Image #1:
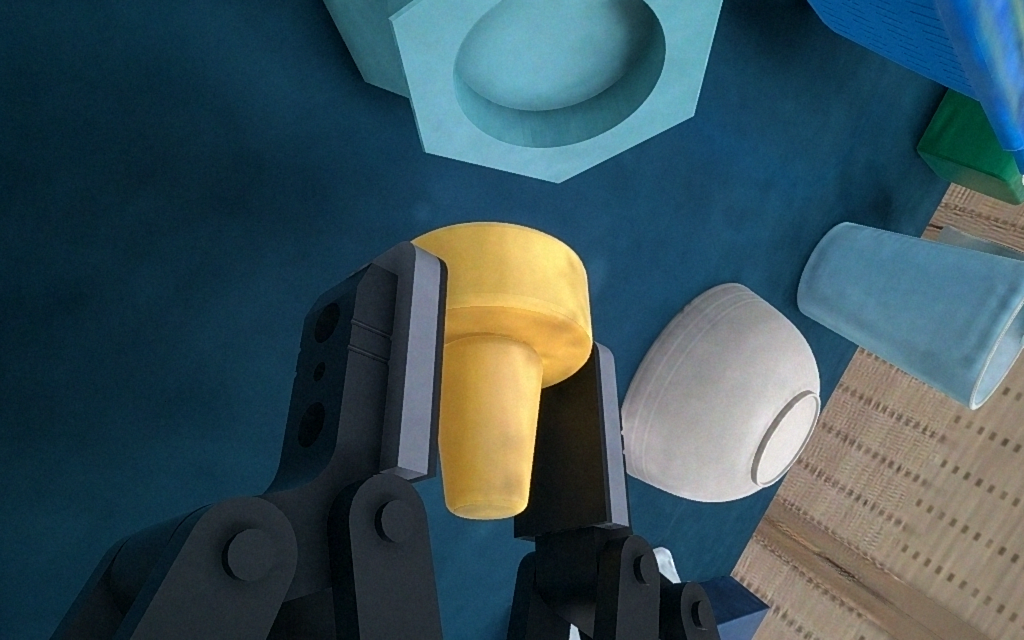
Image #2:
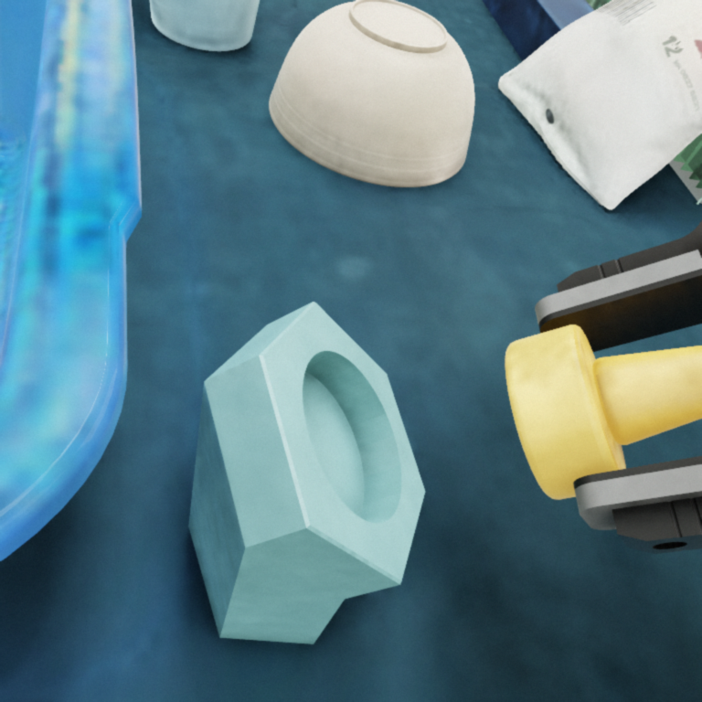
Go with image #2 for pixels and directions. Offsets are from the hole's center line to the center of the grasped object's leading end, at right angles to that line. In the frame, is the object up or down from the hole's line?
It's down from the line in the frame.

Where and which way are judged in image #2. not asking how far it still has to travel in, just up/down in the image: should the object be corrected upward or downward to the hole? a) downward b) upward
b

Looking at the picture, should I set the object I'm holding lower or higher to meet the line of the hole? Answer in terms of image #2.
higher

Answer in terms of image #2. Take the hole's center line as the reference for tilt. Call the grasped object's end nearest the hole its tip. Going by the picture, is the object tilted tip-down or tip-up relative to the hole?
tip-up

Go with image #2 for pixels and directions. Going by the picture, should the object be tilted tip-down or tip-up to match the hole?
tip-down

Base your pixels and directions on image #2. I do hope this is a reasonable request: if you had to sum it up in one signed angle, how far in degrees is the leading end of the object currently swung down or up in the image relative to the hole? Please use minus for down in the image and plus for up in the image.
+6°

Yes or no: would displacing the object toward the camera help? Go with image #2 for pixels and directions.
Yes

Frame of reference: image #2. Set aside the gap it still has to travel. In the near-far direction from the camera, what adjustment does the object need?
Move it nearer the camera.
